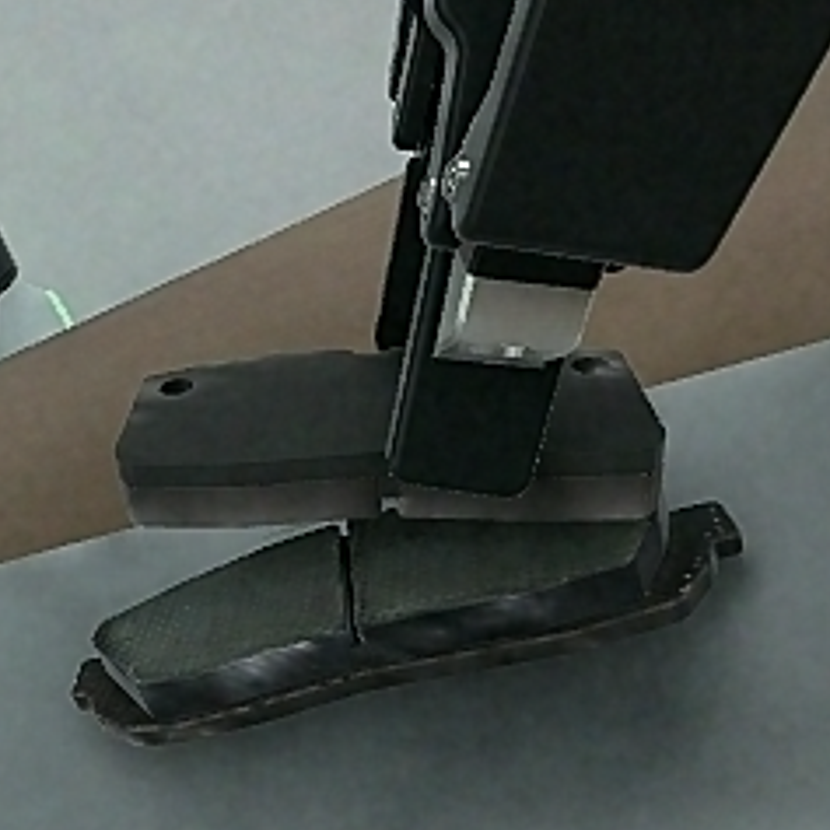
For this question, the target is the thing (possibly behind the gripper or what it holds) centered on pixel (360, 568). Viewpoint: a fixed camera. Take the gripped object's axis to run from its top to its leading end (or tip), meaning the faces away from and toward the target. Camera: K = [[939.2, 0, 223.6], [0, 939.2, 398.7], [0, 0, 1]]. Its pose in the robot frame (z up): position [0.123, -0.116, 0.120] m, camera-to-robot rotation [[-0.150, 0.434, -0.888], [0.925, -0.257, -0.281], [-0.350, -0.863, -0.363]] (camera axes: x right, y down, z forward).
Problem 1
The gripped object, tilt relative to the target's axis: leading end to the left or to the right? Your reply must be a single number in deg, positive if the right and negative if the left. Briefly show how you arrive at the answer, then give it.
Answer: Leading end at (379, 483)
10 mm back along its center line: (376, 433)
If it were straight, that would be at (362, 434)
The difference has a component of 13.3 px to the right
At about 5.94 px/mm, that's 13.3 / 5.94 = 2.2 mm
Its top leans asin(2.2 / 10) = 13° that way, so its leading end points to the left
Final answer: -13
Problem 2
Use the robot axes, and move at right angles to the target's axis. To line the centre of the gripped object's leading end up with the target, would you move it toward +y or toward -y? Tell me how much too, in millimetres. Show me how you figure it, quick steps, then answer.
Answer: Move to the right ≈ -8.0 mm, along [-0.20, 0.98, 0.00]
Move away from the viewer ≈ -5.7 mm, along [-0.98, -0.20, 0.00]
y: -8.0 × 0.98 + -5.7 × -0.2 = -6.7 mm
Final answer: 6.7 mm -y
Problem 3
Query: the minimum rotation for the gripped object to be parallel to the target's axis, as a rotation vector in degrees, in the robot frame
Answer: [14, -2, 0]
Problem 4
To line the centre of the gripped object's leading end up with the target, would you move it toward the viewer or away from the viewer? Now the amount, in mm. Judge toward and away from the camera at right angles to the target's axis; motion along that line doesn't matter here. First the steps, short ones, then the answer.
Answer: Leading end at (379, 483), target at (360, 568)
Gap along the axis ≈ 11.5 mm
Pushed straight on, it lands at (397, 536)
Its miss has a component of 18.0 px away from the viewer
Scale that way ≈ 3.17 px/mm
Offset = 18.0 / 3.17 = 5.7 mm
Final answer: 5.7 mm toward
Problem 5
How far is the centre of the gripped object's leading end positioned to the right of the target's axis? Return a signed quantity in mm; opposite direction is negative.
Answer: 8.0
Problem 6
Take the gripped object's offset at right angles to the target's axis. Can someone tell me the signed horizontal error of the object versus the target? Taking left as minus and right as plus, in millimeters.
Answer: +8.0 mm
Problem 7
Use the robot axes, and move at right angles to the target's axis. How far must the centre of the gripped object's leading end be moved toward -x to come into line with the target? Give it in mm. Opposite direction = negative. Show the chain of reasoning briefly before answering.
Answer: Move to the right ≈ -8.0 mm, along [-0.20, 0.98, 0.00]
Move away from the viewer ≈ -5.7 mm, along [-0.98, -0.20, 0.00]
x: -8.0 × -0.2 + -5.7 × -0.98 = 7.2 mm
Final answer: -7.2
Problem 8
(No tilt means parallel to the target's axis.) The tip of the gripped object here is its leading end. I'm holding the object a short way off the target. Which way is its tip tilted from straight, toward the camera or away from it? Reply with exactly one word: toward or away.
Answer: away
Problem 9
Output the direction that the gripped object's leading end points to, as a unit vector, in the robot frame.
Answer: [-0.04, -0.24, -0.97]
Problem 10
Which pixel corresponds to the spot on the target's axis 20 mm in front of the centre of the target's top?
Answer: (324, 472)
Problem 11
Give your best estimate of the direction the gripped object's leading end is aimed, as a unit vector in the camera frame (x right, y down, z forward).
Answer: [0.13, 0.88, 0.45]
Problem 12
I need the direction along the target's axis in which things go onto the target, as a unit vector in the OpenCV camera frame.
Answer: [0.35, 0.86, 0.36]
